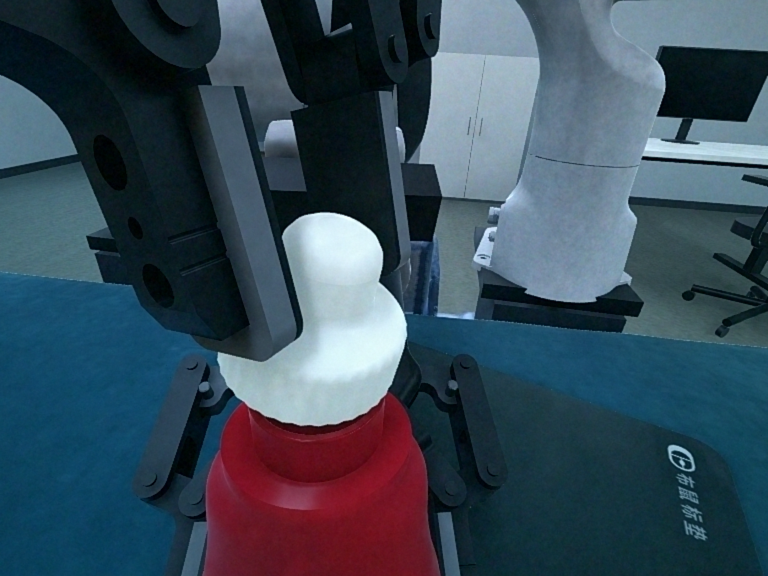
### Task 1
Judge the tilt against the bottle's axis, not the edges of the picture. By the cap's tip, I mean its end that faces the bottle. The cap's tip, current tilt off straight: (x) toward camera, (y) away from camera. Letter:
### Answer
y
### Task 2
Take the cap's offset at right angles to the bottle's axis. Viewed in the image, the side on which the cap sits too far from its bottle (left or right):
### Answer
Left
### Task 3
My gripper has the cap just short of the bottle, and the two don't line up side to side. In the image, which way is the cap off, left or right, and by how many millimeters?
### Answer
Left, 1 mm
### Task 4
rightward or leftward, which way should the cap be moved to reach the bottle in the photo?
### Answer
rightward
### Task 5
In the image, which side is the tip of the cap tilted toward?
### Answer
Left
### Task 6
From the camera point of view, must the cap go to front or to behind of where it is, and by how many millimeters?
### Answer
To front, 5 mm
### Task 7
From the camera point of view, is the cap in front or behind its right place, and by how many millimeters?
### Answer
Behind, 5 mm
